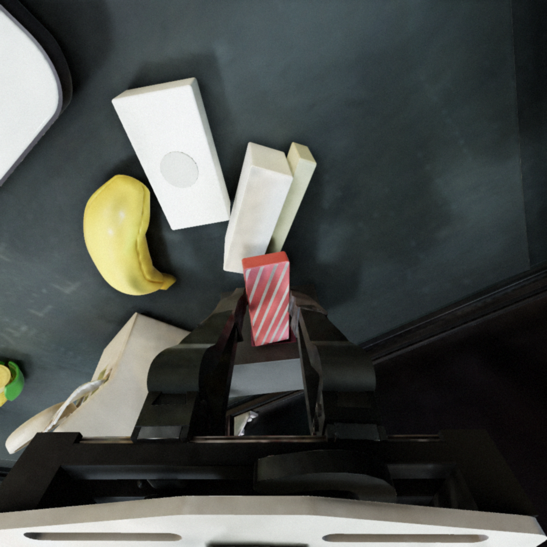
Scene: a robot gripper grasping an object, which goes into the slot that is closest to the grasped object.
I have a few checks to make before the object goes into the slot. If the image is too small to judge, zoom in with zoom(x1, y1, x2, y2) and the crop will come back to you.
zoom(190, 270, 360, 440)
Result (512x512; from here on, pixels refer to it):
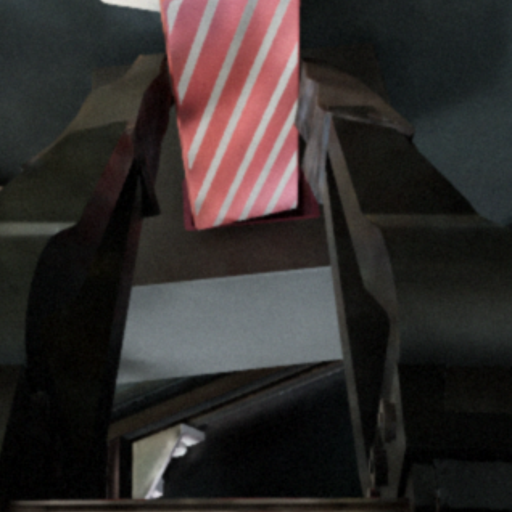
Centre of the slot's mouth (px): [249, 197]
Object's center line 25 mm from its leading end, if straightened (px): [239, 138]
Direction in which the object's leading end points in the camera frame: [0.03, 0.72, 0.70]
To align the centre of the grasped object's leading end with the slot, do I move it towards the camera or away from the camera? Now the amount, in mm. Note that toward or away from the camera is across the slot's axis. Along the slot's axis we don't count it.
3 mm away
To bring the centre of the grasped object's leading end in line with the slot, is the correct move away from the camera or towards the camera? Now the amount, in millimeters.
3 mm away
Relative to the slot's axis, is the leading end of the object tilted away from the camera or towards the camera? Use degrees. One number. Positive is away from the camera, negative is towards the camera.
1
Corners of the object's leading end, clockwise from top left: [189, 198], [288, 177], [298, 208], [196, 231]
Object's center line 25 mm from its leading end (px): [238, 140]
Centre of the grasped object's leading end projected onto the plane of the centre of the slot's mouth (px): [243, 208]
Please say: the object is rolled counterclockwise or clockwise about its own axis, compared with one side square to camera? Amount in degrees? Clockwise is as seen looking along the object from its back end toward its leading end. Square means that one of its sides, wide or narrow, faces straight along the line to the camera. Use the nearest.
9 degrees counterclockwise
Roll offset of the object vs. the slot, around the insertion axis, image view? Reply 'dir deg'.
ccw 8
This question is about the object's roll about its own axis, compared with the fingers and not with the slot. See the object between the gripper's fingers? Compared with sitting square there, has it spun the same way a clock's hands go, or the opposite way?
It has spun the opposite way to a clock's hands, by 13°.
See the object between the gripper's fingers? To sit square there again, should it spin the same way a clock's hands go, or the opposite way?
It should spin the same way as a clock's hands, by 13°.
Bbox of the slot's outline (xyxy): [189, 169, 313, 227]
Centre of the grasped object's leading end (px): [243, 203]
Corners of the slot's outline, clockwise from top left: [189, 180], [305, 169], [313, 215], [191, 227]
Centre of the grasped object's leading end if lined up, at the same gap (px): [249, 192]
